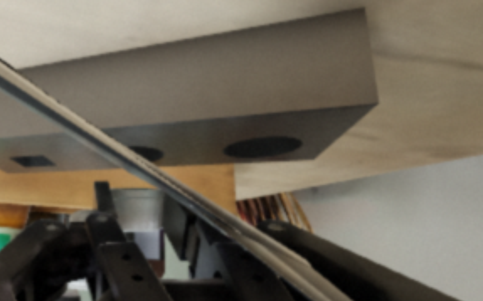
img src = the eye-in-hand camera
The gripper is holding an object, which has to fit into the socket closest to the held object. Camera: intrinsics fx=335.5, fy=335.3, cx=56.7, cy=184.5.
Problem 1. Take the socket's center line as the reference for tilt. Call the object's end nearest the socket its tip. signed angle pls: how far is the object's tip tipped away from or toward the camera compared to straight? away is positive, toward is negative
-13°
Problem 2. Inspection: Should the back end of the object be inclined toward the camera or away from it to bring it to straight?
The back end should be inclined 13° toward the camera.
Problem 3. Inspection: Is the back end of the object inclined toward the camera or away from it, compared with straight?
The back end is inclined 13° away from the camera.
